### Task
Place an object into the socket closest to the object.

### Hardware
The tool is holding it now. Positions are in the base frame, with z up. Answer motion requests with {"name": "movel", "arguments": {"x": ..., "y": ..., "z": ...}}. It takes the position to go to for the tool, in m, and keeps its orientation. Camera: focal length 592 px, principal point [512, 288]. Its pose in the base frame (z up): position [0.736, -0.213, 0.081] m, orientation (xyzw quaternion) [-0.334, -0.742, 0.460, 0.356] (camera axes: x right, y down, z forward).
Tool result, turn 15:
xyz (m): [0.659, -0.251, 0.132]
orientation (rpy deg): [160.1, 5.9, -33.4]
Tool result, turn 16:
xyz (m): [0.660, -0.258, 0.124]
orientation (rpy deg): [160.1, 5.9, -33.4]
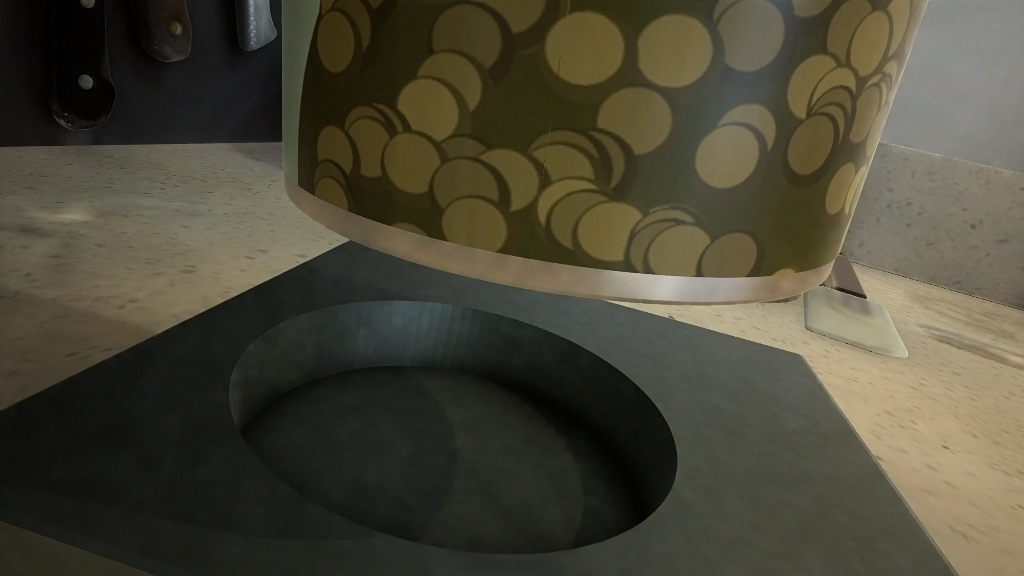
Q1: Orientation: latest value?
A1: [160.1, 5.9, -33.4]
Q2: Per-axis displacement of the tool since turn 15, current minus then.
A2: [0.001, -0.007, -0.008]
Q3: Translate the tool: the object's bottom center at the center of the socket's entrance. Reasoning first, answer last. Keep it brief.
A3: Now at [0.660, -0.258, 0.124]
Move by [-0.002, -0.009, -0.037]
x: 0.660 - 0.002 = 0.658
y: -0.258 - 0.009 = -0.267
z: 0.124 - 0.037 = 0.087
So: {"name": "movel", "arguments": {"x": 0.658, "y": -0.267, "z": 0.087}}
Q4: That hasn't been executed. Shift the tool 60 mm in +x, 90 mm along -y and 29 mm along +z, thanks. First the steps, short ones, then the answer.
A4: Now at [0.660, -0.258, 0.124]
Move by [0.060, -0.090, 0.029]
x: 0.660 + 0.060 = 0.720
y: -0.258 - 0.090 = -0.348
z: 0.124 + 0.029 = 0.153
So: {"name": "movel", "arguments": {"x": 0.720, "y": -0.348, "z": 0.153}}
